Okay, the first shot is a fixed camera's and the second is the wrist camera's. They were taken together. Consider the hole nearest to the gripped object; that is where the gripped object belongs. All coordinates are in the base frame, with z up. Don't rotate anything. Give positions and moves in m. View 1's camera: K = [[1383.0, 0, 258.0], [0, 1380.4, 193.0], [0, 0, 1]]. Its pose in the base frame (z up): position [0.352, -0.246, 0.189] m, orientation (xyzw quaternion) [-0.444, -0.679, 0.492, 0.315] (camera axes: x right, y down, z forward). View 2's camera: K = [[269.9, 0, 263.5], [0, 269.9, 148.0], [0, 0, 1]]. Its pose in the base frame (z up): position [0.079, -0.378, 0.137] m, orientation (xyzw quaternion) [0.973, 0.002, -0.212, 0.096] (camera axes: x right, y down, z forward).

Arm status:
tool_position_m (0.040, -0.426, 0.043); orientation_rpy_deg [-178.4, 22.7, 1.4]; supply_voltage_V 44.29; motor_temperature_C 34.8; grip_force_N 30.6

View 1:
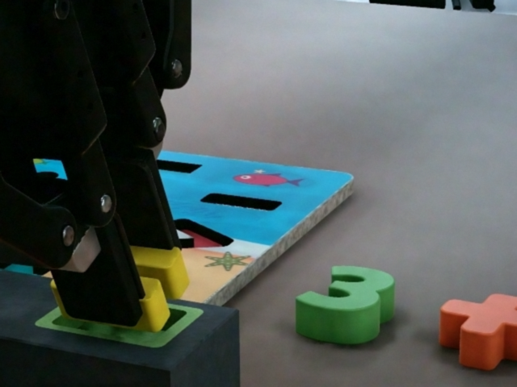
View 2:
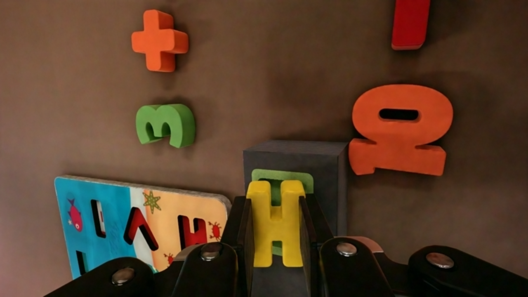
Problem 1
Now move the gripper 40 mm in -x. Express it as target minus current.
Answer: (-0.040, 0.000, 0.000)
